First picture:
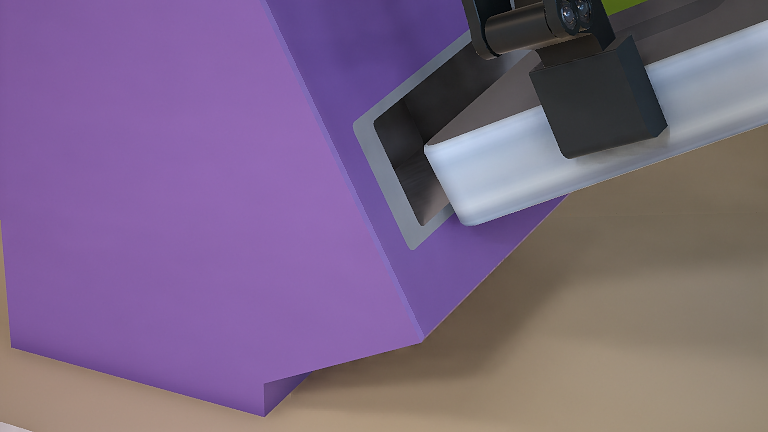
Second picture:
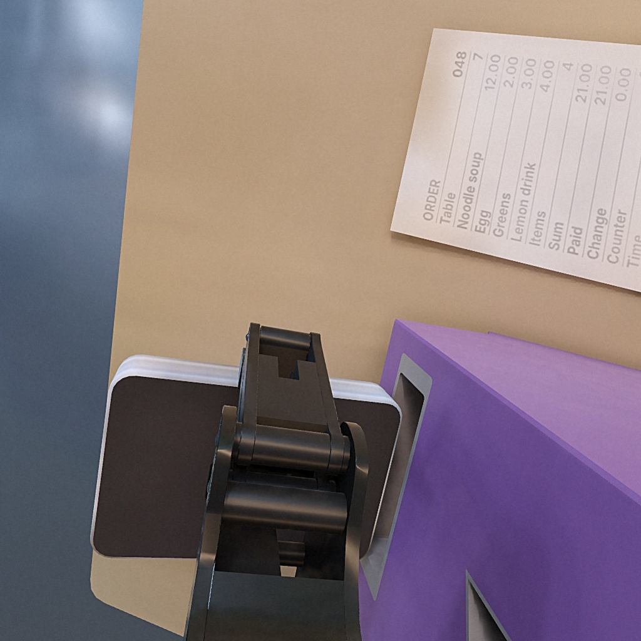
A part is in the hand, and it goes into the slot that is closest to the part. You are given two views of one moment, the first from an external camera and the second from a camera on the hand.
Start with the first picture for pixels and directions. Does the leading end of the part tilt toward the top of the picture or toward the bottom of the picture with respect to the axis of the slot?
Down
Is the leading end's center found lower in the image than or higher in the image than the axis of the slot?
Lower
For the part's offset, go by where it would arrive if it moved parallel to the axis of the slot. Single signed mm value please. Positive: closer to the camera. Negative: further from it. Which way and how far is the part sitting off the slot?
-5
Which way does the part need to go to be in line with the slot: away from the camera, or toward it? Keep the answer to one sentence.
It needs to go toward the camera.
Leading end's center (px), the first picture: (496, 134)
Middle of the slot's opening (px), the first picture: (470, 111)
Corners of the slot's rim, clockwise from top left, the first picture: (371, 122), (515, 5), (558, 102), (421, 228)
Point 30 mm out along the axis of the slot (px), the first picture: (597, 70)
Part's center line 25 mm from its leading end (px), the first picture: (599, 96)
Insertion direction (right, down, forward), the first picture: [-0.79, 0.23, 0.57]
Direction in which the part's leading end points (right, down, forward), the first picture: [-0.77, 0.28, 0.58]
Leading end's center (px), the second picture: (378, 472)
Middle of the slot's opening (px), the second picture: (389, 473)
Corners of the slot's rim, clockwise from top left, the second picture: (400, 371), (425, 396), (377, 581), (360, 536)
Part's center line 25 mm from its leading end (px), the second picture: (308, 467)
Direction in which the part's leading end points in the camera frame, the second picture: [0.95, 0.15, 0.26]
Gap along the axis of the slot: 1 mm
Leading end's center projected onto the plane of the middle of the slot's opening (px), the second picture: (380, 472)
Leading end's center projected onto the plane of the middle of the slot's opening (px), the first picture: (492, 135)
